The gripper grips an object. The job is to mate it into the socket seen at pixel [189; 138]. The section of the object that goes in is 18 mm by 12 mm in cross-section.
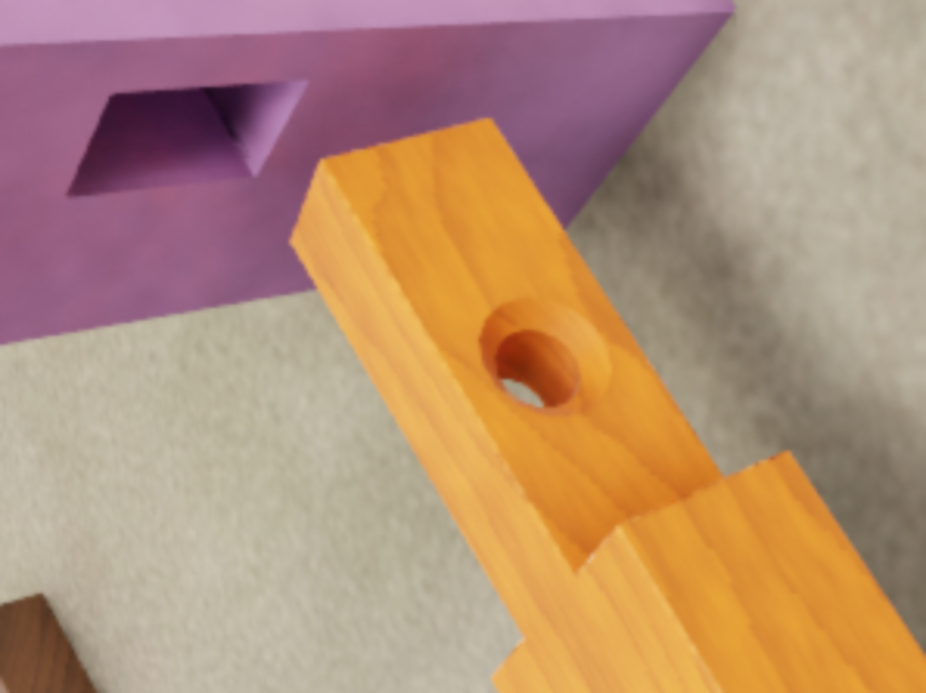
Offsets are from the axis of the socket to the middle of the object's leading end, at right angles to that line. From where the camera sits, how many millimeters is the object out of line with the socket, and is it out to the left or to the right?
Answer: 13.3 mm, to the right
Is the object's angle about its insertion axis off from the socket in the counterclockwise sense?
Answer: Yes.
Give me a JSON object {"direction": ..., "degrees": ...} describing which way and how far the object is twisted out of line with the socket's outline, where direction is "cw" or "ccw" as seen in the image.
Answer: {"direction": "ccw", "degrees": 10.4}
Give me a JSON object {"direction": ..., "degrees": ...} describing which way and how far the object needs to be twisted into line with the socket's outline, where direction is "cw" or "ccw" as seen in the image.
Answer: {"direction": "cw", "degrees": 10.4}
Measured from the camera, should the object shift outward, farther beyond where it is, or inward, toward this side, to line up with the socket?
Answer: Inward
